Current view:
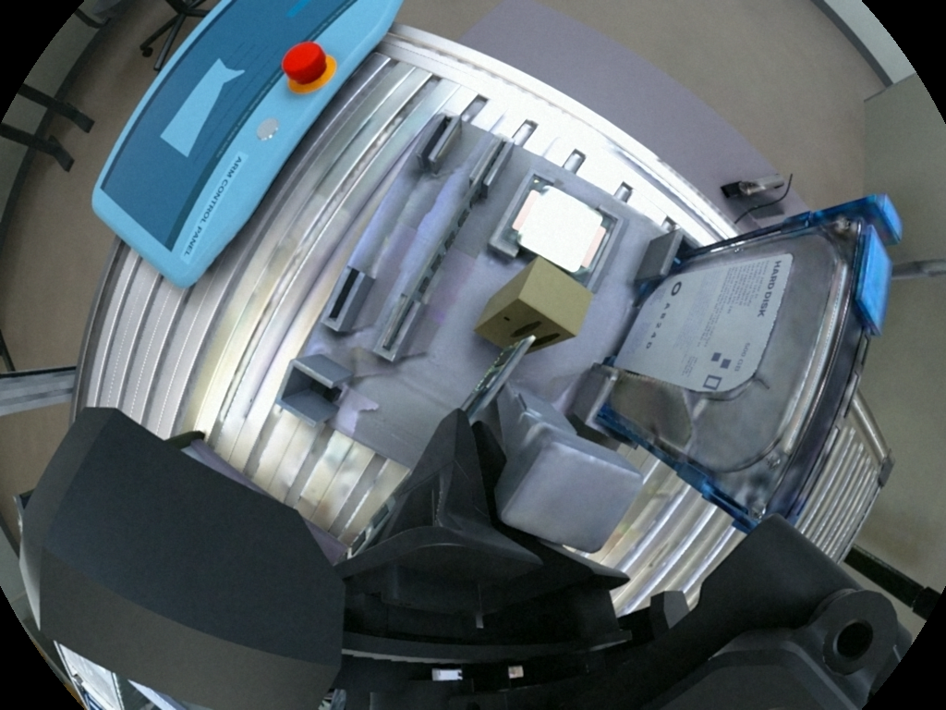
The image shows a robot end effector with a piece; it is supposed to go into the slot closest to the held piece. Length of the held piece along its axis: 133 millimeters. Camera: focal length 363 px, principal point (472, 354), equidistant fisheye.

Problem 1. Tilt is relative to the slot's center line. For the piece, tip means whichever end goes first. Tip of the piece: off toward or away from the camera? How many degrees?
Away, 3.3°
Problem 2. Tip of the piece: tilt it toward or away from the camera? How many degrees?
Toward, 3.3°
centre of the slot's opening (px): (524, 330)
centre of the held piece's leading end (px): (518, 343)
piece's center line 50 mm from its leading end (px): (450, 432)
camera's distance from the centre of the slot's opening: 16.5 cm
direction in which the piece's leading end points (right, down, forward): [0.60, -0.74, 0.31]
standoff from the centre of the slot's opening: 6.9 mm
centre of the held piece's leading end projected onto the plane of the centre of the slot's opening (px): (524, 330)
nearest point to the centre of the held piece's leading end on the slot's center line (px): (518, 342)
